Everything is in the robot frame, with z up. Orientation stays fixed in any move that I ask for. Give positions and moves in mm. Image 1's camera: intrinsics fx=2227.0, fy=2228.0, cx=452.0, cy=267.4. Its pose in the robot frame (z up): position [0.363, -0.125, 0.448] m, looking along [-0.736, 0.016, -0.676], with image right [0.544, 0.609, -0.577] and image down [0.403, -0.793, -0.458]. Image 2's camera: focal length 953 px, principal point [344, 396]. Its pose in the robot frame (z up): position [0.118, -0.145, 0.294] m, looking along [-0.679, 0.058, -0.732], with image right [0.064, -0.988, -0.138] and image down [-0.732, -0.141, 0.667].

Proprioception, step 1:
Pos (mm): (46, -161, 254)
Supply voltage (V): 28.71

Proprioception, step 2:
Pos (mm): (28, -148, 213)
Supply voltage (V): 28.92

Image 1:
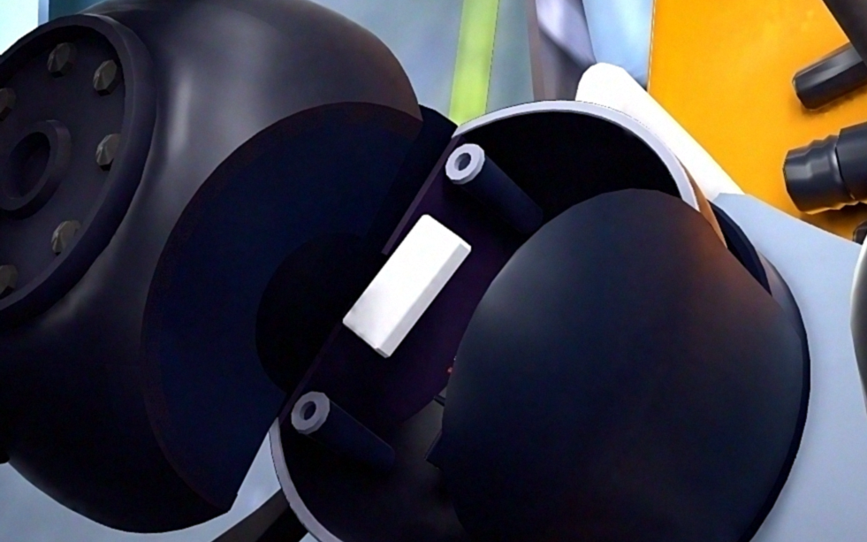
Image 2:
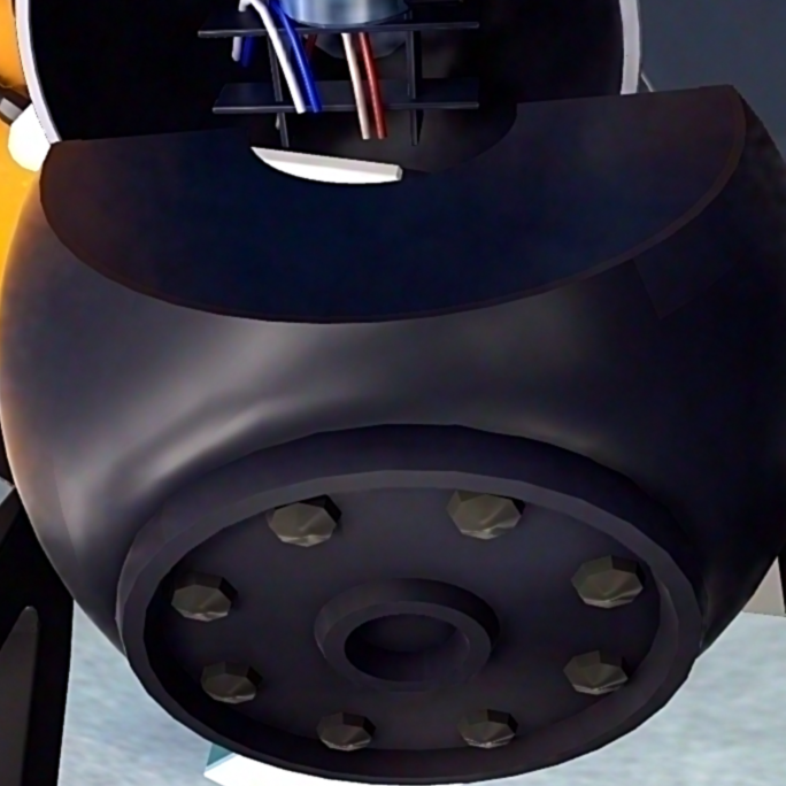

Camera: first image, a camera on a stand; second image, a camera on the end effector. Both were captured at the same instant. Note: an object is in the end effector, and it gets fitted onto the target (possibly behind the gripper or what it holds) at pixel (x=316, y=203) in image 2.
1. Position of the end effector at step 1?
(46, -161, 254)

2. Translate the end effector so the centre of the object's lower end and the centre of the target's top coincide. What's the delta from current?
(-4, 19, -43)

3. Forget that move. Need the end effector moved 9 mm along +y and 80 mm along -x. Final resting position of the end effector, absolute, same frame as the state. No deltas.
(-52, -139, 213)
